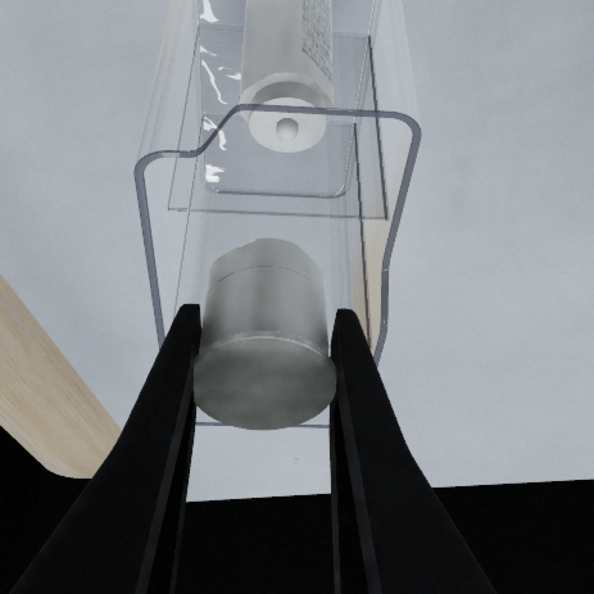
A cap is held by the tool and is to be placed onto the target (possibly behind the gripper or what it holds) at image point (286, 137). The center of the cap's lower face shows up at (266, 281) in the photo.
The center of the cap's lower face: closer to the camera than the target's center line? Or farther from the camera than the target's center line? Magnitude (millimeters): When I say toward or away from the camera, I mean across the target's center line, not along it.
Closer, 0.1 mm

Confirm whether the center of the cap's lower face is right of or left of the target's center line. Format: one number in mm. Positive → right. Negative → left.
-3.2

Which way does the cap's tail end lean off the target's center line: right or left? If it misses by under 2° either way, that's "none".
none

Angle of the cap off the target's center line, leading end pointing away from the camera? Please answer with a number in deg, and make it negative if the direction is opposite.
10

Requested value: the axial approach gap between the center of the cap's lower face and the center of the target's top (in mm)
42.3 mm

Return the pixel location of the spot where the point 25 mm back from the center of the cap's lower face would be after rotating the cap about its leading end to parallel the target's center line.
(261, 395)

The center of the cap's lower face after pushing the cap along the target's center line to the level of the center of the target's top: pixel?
(273, 136)

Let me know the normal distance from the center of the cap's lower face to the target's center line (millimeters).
3.2 mm
